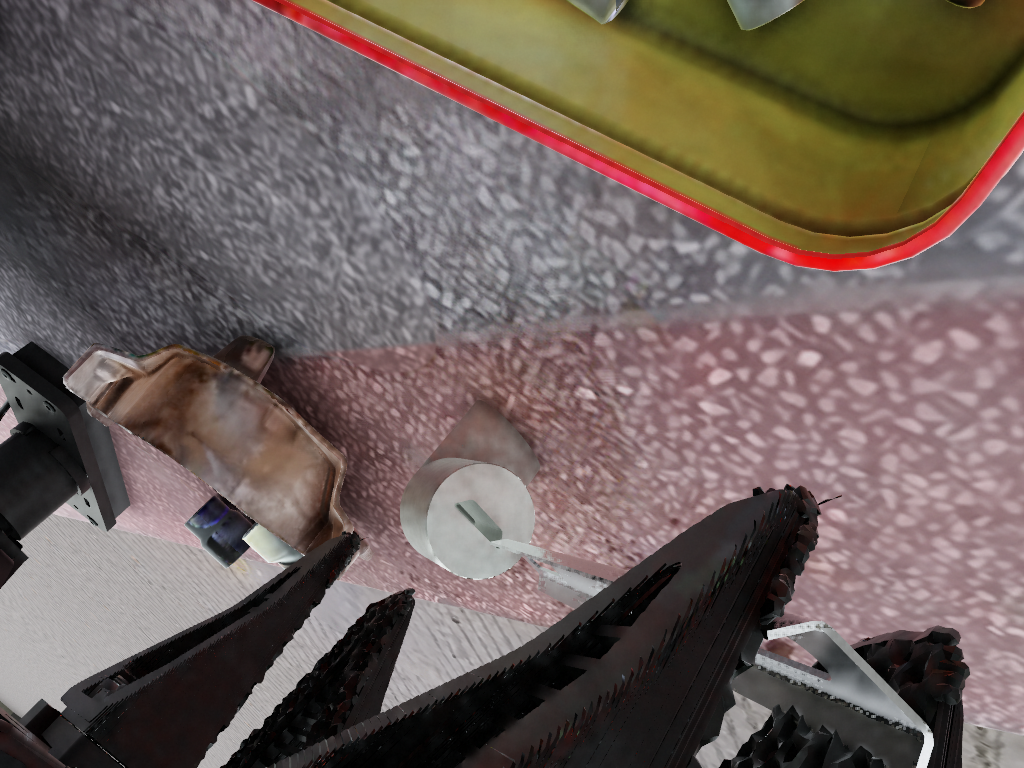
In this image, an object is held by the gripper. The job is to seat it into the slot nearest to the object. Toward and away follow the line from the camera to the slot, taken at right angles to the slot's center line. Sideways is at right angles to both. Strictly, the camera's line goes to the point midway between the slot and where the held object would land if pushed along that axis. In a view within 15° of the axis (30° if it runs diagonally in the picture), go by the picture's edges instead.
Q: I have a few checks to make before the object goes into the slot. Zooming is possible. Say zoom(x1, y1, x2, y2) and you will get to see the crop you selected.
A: zoom(360, 390, 690, 720)
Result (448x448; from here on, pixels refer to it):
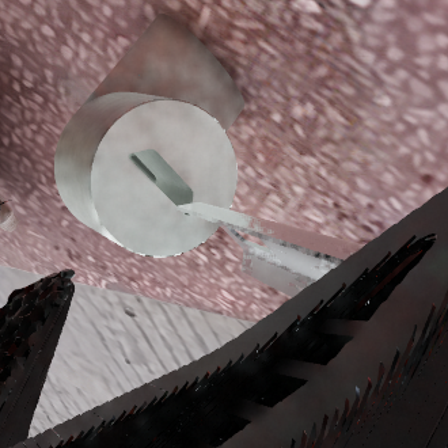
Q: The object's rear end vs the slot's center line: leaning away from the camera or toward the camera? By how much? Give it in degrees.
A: 13° toward
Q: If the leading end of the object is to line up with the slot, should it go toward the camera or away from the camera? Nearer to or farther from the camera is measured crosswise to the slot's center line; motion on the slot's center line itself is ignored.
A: toward
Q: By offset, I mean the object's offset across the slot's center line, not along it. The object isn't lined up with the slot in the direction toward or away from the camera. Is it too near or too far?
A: Too far
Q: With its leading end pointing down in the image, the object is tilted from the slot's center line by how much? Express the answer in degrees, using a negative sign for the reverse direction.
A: 1
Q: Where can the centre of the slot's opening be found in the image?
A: (165, 177)
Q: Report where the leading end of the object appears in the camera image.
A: (216, 232)
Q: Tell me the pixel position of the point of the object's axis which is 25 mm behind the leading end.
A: (238, 240)
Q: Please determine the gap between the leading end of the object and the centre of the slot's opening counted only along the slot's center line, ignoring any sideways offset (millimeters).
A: 26.2
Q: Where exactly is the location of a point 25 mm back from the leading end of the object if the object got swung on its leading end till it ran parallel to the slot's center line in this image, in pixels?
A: (262, 252)
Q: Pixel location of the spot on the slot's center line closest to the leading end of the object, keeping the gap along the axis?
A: (204, 191)
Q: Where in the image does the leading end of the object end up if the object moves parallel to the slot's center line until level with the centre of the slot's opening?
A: (177, 214)
